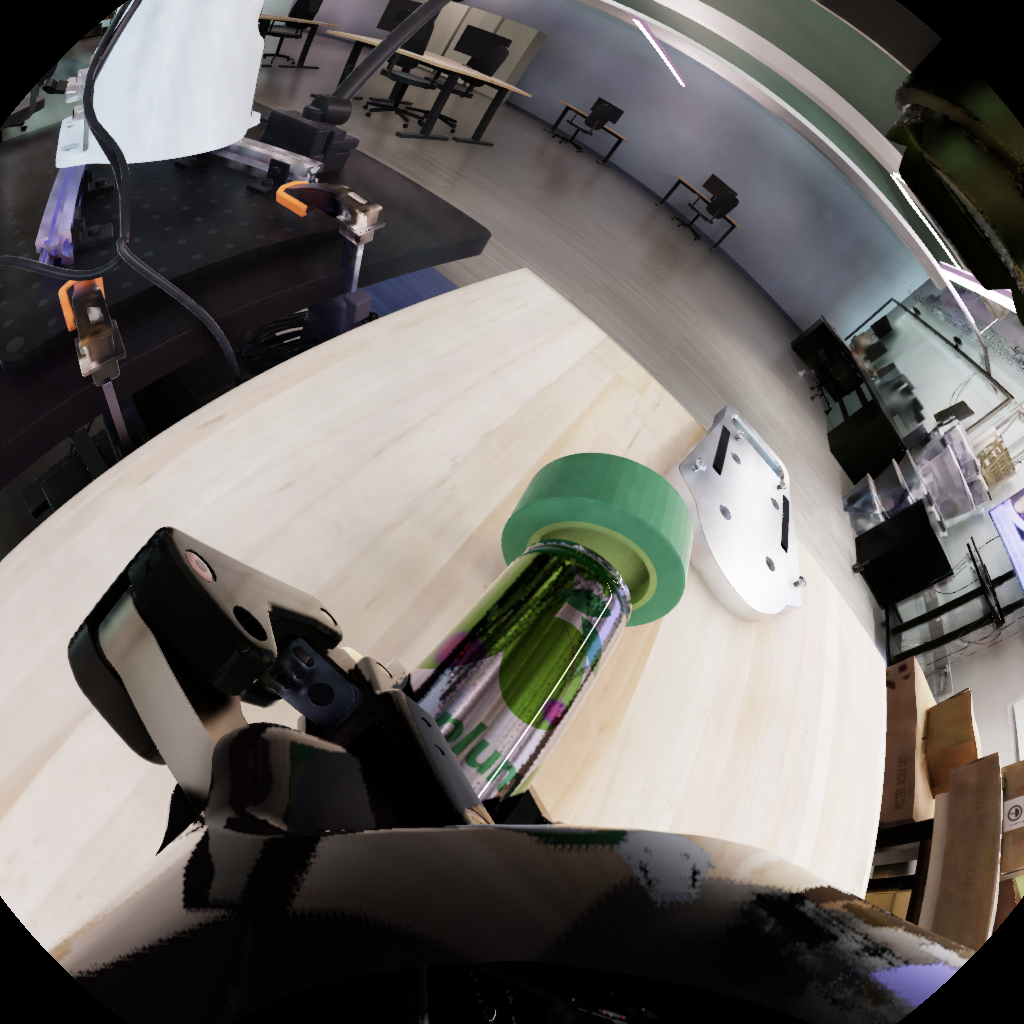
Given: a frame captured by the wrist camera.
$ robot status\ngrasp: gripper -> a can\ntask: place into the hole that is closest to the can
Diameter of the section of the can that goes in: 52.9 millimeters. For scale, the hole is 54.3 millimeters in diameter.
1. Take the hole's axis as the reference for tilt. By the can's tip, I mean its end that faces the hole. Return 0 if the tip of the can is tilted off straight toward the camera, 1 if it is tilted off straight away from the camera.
1
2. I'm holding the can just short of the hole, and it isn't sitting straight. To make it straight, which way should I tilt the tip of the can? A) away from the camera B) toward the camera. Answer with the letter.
B
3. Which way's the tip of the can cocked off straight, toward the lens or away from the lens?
Away
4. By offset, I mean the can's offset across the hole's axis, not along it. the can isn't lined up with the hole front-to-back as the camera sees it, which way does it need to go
back, away from the camera
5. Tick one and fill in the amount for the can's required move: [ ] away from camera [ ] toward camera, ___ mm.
Away from camera, 4.9 mm
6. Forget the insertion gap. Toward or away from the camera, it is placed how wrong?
Too much toward the camera
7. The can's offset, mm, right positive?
-3.5 mm
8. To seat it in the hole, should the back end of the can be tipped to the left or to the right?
right
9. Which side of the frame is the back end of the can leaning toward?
Left
